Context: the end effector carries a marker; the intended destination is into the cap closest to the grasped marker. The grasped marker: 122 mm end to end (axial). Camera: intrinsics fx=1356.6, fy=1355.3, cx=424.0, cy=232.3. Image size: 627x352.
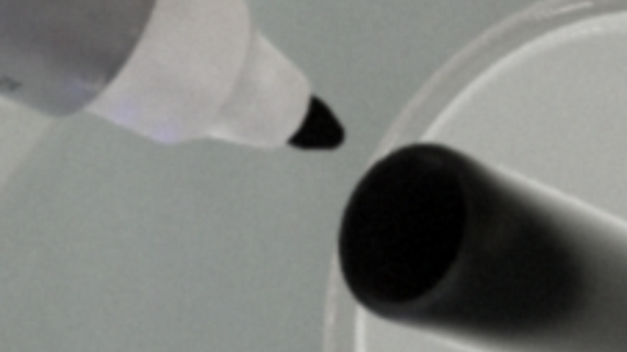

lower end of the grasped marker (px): (339, 139)
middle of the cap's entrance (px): (404, 228)
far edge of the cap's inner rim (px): (354, 206)
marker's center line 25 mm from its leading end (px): (81, 6)
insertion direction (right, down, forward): [0.62, 0.25, 0.75]
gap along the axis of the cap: 11.6 mm
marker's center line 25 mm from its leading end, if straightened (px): (91, 28)
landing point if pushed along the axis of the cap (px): (428, 179)

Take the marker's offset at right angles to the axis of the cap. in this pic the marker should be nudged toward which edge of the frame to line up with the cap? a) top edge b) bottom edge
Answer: b

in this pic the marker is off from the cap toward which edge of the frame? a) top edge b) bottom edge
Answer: a

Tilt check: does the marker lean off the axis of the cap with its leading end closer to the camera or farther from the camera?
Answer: closer

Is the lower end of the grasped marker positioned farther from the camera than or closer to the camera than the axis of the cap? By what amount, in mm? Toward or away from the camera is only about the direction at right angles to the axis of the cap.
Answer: closer, 0.4 mm

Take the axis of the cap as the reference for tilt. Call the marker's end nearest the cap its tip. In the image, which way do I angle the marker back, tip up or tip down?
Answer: Tip up

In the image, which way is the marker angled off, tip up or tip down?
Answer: Tip down
